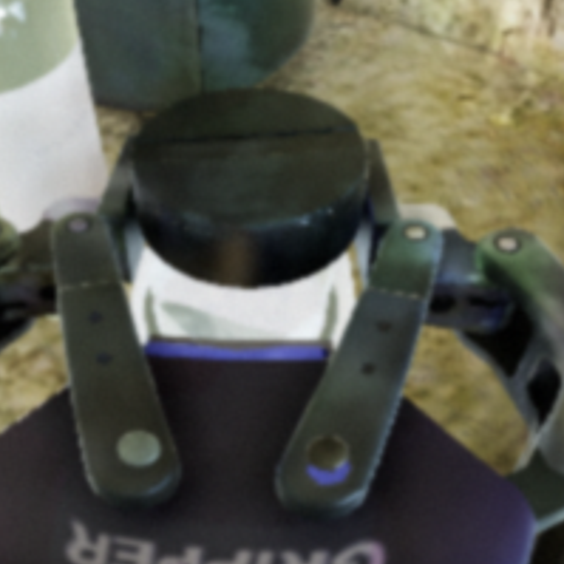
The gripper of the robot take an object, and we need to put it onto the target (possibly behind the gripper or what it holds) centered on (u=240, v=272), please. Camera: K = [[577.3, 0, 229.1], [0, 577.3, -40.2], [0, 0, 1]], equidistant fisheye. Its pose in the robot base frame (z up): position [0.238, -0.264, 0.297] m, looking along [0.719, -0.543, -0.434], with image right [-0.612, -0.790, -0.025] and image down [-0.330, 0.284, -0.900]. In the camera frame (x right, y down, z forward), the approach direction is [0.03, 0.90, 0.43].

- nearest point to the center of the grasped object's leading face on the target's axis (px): (239, 227)
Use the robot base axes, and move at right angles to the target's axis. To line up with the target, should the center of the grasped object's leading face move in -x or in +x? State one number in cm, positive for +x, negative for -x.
-0.36
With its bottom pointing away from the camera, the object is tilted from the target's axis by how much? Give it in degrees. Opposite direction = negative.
-9
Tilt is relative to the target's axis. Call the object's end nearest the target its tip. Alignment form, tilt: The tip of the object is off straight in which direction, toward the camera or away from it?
The tip is off straight by 9° toward the camera.
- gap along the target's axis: 2.01 cm
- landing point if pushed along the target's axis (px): (249, 252)
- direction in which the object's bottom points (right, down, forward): [0.02, 0.96, 0.30]
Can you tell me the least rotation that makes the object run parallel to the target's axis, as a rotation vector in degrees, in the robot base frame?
[-5, -7, 0]
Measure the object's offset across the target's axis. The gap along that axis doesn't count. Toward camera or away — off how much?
6.6 mm away from the camera.
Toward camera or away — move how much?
6.6 mm toward the camera.
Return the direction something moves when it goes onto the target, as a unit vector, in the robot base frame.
[0.00, 0.00, -1.00]
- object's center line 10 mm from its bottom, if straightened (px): (249, 180)
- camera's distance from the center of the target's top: 15.9 cm
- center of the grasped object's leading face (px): (249, 206)
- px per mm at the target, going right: 3.8
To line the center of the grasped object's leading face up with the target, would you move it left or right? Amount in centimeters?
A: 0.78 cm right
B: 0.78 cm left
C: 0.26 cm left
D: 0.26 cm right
C
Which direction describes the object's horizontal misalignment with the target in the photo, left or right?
Right
